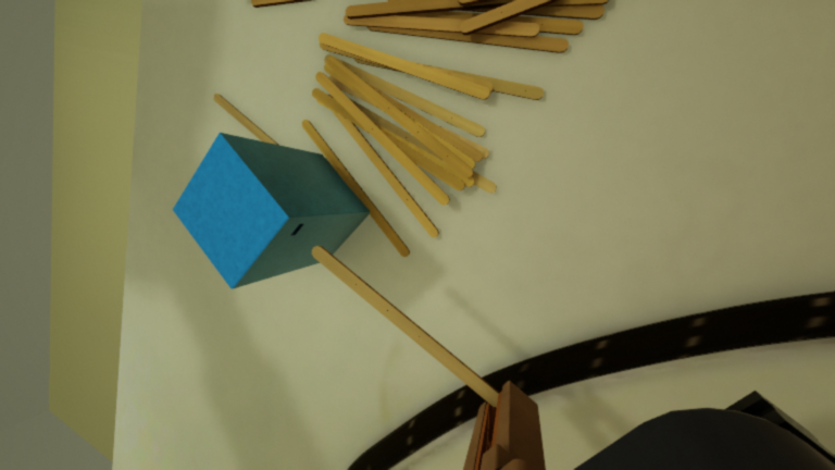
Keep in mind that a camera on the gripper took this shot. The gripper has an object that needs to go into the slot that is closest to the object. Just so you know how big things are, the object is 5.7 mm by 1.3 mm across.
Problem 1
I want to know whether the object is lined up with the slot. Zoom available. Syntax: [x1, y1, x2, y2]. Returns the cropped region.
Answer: [250, 160, 390, 300]
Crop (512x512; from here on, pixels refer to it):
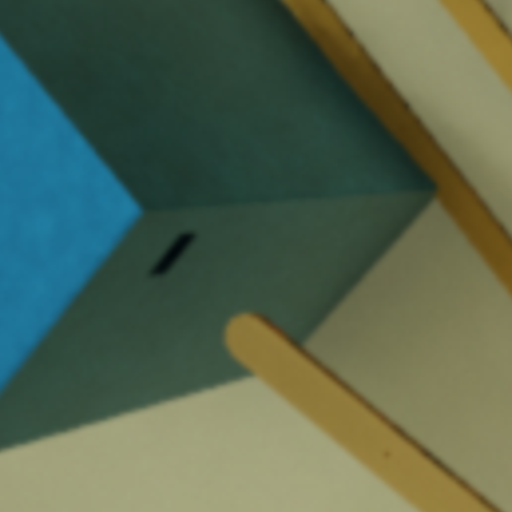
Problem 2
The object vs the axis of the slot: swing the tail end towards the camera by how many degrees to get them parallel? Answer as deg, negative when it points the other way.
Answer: 0
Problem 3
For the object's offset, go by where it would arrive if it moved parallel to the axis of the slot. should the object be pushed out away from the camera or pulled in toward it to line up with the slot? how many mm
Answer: pushed out away from the camera, 4.2 mm
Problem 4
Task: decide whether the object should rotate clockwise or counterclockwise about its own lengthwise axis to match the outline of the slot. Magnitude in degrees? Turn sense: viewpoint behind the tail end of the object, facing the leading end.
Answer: Hard to tell from this view: probably between 15 deg clockwise and 22 deg counterclockwise. A closer look or another angle would help.
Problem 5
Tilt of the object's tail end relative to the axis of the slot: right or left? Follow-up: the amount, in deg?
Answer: right, 10 deg
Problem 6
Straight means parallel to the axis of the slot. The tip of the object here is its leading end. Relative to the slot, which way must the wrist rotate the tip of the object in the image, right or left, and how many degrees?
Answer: Right, 10 degrees
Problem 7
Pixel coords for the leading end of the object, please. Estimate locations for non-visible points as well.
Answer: (231, 322)
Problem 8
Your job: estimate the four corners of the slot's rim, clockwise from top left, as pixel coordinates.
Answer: (181, 234), (198, 232), (164, 273), (146, 276)
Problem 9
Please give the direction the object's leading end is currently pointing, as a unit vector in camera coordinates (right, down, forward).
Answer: [-0.78, -0.62, 0.10]
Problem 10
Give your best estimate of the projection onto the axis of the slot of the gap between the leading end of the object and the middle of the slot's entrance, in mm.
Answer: 12.7 mm
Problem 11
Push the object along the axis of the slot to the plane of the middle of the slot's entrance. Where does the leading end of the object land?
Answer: (165, 241)
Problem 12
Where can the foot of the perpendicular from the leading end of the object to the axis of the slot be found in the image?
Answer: (237, 333)
